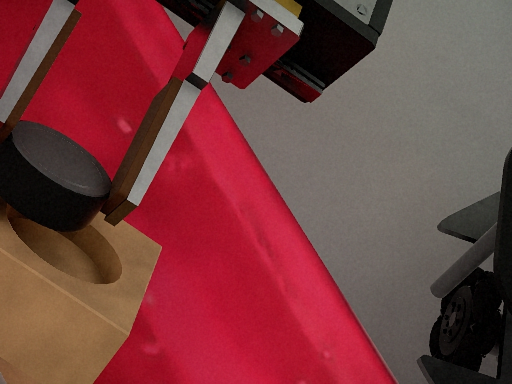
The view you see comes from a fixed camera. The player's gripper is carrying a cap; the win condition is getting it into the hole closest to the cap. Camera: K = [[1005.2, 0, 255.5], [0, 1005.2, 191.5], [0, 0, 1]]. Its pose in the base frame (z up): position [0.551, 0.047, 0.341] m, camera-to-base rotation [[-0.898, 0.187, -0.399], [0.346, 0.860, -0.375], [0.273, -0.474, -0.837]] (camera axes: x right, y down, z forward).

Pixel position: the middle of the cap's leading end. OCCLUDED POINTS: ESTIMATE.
(36, 194)

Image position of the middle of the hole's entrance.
(65, 238)

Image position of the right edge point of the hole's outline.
(121, 275)

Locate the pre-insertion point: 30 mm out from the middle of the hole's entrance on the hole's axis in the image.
(122, 158)

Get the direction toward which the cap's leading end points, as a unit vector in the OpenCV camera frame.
[-0.59, 0.75, 0.29]

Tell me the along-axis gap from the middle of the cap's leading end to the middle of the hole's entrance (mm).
5.5 mm

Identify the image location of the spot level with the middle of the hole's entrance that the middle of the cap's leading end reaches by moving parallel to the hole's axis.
(26, 208)

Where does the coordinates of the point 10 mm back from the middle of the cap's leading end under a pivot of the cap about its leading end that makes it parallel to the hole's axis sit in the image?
(54, 167)

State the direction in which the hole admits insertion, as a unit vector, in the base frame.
[0.56, 0.35, -0.75]

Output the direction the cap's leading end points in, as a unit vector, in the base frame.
[0.56, 0.34, -0.76]

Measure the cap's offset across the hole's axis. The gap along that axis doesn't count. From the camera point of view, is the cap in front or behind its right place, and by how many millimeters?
Behind, 2.4 mm

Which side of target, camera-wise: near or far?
Far.

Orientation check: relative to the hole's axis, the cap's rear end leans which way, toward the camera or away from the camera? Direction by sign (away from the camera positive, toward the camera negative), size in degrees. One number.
-1

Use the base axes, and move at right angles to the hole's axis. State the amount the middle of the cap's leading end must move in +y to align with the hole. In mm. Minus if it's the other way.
11.5
